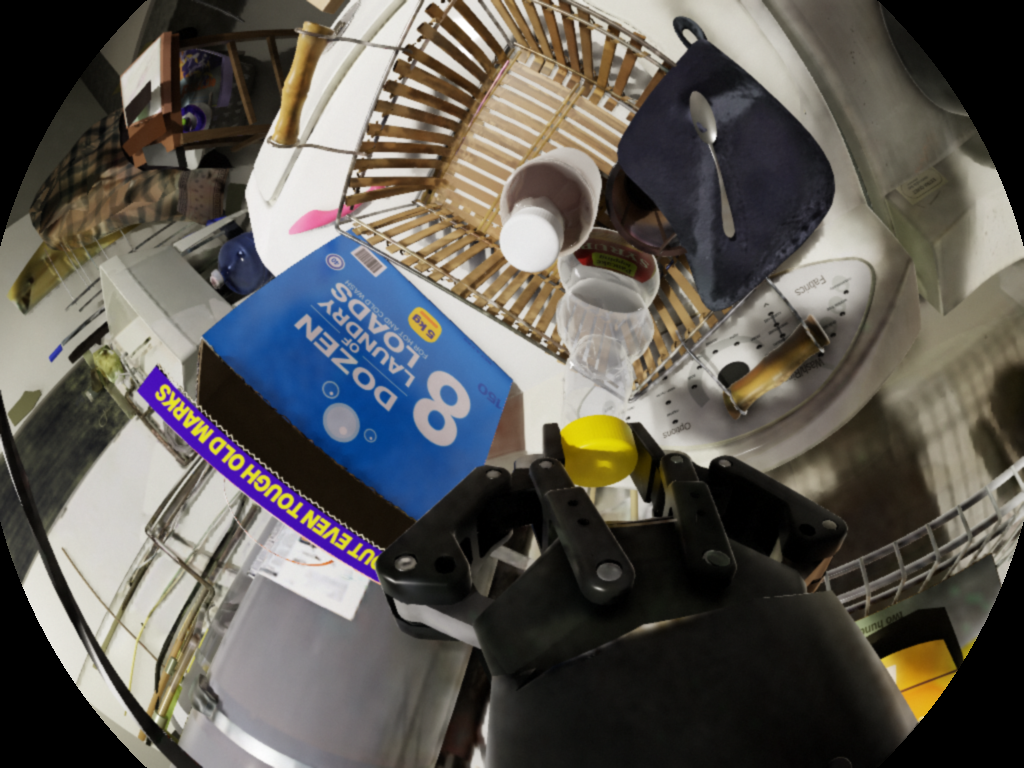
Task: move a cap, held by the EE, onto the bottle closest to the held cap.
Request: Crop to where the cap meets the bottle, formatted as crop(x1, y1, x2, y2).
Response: crop(530, 360, 650, 480)
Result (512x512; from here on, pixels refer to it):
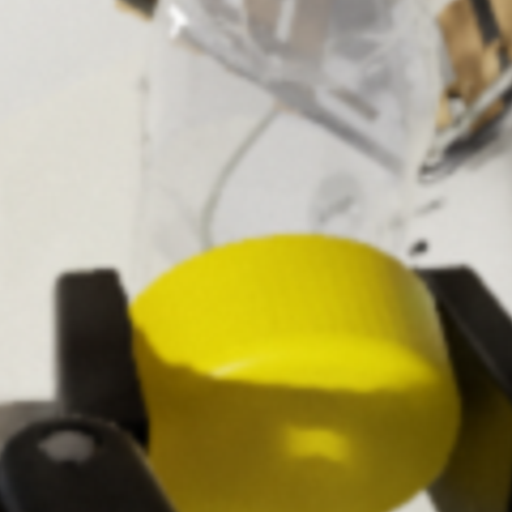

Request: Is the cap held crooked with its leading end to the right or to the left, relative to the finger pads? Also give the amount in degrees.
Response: left, 1°

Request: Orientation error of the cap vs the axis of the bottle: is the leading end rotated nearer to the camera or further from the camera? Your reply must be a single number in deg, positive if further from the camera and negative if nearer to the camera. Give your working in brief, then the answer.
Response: If it were straight, the cap would be seen about 48° from end-on
It's seen about 51° from end-on
Its rear end leans 51 - 48 = 3° further from the camera, so its leading end points nearer to the camera
=> -3

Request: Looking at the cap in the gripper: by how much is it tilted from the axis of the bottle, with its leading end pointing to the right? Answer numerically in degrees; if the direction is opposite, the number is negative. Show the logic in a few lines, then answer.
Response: Leading end at (275, 342)
10 mm back along its center line: (288, 417)
If it were straight, that would be at (267, 415)
The difference has a component of 21.5 px to the right
At about 9.71 px/mm, that's 21.5 / 9.71 = 2.2 mm
Its rear end leans asin(2.2 / 10) = 13° that way, so its leading end points to the left
=> -13

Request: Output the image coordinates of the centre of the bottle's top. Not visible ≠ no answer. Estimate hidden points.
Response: (254, 283)

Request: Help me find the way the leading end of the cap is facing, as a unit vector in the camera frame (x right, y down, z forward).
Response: [0.01, -0.66, 0.75]

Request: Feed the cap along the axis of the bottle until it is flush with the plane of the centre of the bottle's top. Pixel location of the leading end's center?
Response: (281, 282)

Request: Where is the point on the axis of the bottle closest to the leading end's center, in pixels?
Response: (247, 344)
